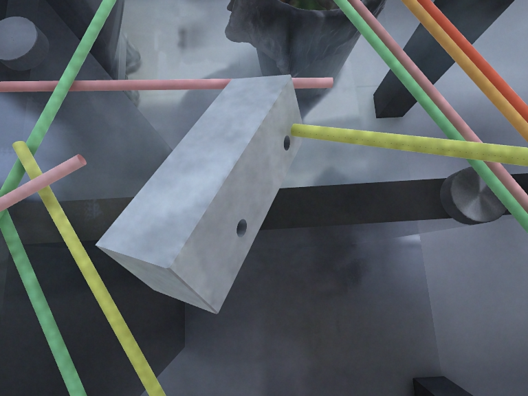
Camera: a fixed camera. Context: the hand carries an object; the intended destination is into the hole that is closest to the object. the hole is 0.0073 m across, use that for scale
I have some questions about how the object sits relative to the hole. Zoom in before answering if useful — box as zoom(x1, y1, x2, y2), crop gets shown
zoom(250, 90, 350, 190)
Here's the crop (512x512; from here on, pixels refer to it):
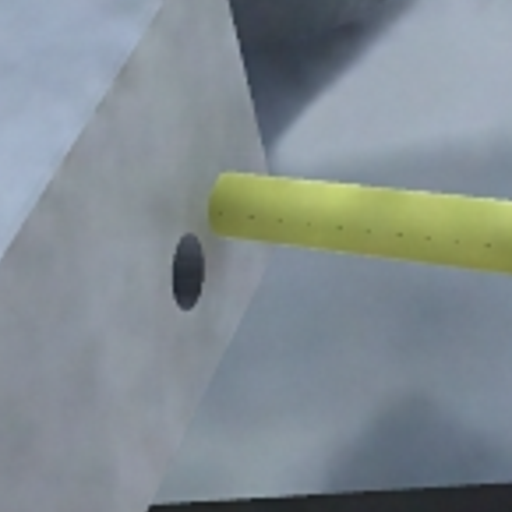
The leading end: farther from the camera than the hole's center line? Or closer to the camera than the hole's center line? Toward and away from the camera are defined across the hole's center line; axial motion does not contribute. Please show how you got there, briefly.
Leading end at (223, 204), hole at (188, 272)
Gap along the axis ≈ 1.9 mm
Pushed straight in, it lands at (204, 204)
Its miss has a component of 13.2 px farther from the camera
Scale that way ≈ 4.39 px/mm
Offset = 13.2 / 4.39 = 3.0 mm
Answer: Farther
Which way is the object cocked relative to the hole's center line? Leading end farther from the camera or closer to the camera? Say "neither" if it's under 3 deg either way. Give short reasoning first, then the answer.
If it were straight, the object would be seen about 67° from end-on
It's seen about 62° from end-on
Its rear end leans 67 - 62 = 5° closer to the camera, so its leading end points farther from the camera
Answer: Farther
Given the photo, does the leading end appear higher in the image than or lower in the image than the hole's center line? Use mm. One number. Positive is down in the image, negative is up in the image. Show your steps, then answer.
Leading end at (223, 204), hole at (188, 272)
Gap along the axis ≈ 1.9 mm
Pushed straight in, it lands at (204, 204)
Its miss has a component of 68.5 px up in the image
Scale that way ≈ 10.91 px/mm
Offset = 68.5 / 10.91 = 6.3 mm
Answer: -6.3
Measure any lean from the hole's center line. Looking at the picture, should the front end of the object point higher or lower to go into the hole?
lower
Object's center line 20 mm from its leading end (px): (427, 228)
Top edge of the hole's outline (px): (190, 232)
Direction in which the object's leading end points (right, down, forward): [-0.83, -0.22, 0.51]
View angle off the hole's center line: 66 deg
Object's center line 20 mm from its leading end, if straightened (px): (435, 208)
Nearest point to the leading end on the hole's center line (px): (207, 273)
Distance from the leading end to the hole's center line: 7.0 mm
